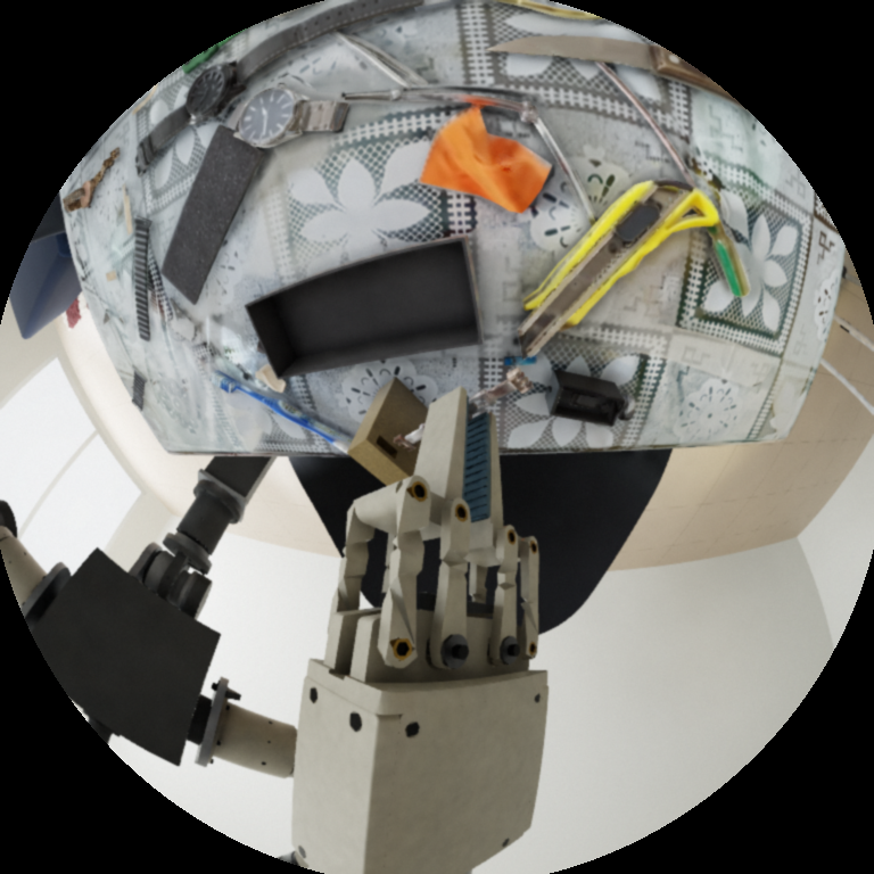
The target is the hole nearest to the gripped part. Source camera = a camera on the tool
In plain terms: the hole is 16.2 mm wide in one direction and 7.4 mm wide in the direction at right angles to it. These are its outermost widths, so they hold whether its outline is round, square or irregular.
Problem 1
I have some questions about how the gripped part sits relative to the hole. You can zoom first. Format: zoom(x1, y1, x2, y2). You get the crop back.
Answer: zoom(340, 410, 460, 530)
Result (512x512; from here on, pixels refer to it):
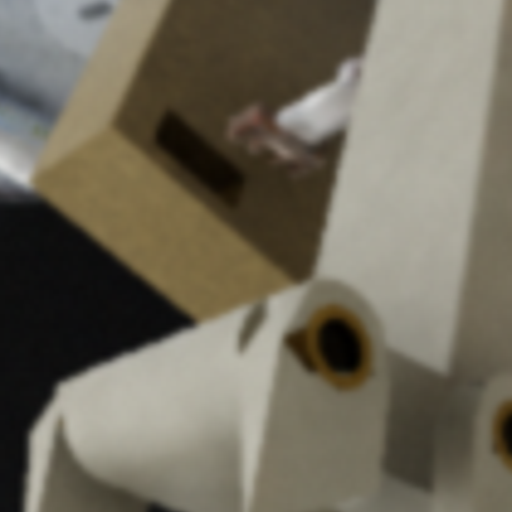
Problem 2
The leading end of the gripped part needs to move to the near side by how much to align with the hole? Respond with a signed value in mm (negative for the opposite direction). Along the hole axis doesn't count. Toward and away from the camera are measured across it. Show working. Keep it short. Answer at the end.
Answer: Leading end at (262, 149), hole at (201, 159)
Gap along the axis ≈ 11.5 mm
Pushed straight in, it lands at (205, 182)
Its miss has a component of 8.5 px to the near side
Scale that way ≈ 4.5 px/mm
Offset = 8.5 / 4.5 = 1.9 mm
So: -1.9
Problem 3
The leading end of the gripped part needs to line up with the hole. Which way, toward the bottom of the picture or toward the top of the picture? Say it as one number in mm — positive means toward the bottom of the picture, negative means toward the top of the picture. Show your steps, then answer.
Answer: Leading end at (262, 149), hole at (201, 159)
Gap along the axis ≈ 11.5 mm
Pushed straight in, it lands at (205, 182)
Its miss has a component of 22.4 px toward the bottom of the picture
Scale that way ≈ 7.11 px/mm
Offset = 22.4 / 7.11 = 3.2 mm
So: -3.2
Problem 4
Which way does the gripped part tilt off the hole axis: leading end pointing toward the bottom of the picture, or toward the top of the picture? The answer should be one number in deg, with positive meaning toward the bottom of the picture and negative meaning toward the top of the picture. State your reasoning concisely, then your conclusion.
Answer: Leading end at (262, 149)
10 mm back along its center line: (313, 121)
If it were straight, that would be at (315, 118)
The difference has a component of 1.9 px toward the bottom of the picture
At about 7.65 px/mm, that's 1.9 / 7.65 = 0.2 mm
Its back end leans asin(0.2 / 10) = 1° that way, so its leading end points toward the top of the picture
So: -1
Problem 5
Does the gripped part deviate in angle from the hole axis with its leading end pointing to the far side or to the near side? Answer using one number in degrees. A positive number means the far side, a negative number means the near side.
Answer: 5
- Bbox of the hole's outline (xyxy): [152, 106, 247, 212]
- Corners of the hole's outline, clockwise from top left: (167, 106), (247, 176), (235, 212), (152, 140)
